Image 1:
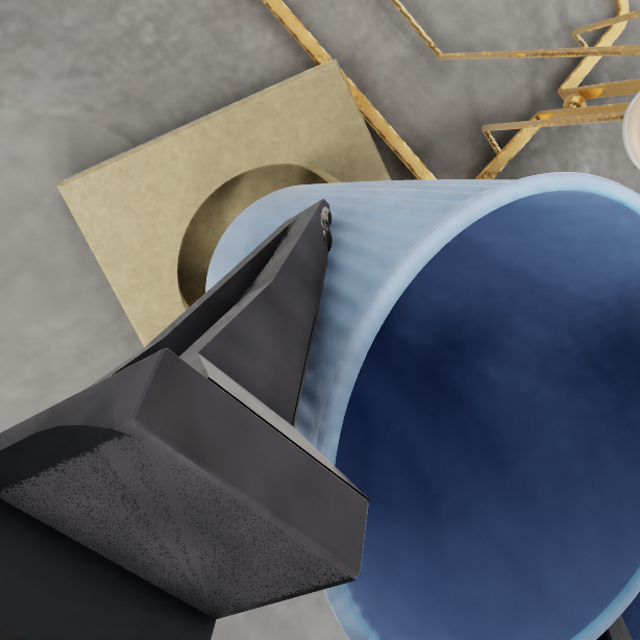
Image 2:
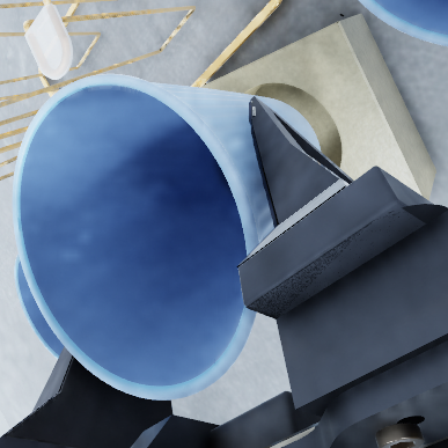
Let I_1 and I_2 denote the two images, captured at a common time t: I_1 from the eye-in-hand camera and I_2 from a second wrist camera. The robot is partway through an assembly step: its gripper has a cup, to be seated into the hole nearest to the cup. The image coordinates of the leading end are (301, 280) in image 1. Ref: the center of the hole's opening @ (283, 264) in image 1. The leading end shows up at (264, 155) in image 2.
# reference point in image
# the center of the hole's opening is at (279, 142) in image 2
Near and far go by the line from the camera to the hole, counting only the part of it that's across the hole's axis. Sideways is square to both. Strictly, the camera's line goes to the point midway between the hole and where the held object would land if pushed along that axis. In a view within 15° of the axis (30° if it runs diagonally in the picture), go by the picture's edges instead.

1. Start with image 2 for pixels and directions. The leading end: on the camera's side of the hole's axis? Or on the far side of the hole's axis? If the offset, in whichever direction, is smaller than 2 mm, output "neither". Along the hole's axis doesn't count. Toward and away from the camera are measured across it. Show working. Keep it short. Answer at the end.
Image 2: leading end at (264, 155), hole at (279, 142)
Image 1: leading end at (301, 280), hole at (283, 264)
Let g be the gap along the axis, d the offset away from image 2's camera, and s the offset downward in image 2
s ≈ -0.2 mm
In image 2 it looks 9.8 mm out along the axis: 0.52 g + 0.85 d = 9.8
In image 1 it looks 6.9 mm out along the axis: 0.26 g - 0.97 d - 0.02 s = 6.9
Solving: g = 21.2 mm, d = -1.4 mm
Final answer: neither
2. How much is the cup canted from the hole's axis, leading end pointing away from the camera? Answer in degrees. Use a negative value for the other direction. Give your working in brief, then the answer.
If it were straight, the cup would be seen about 34° from end-on
It's seen about 25° from end-on
Its rear end leans 34 - 25 = 9° towards the camera, so its leading end points away from the camera
Final answer: +9
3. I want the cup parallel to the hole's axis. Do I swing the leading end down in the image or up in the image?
Up
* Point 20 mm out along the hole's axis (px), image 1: (296, 276)
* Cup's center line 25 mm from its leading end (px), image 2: (242, 166)
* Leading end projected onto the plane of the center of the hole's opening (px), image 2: (281, 140)
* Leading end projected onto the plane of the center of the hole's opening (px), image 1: (286, 267)
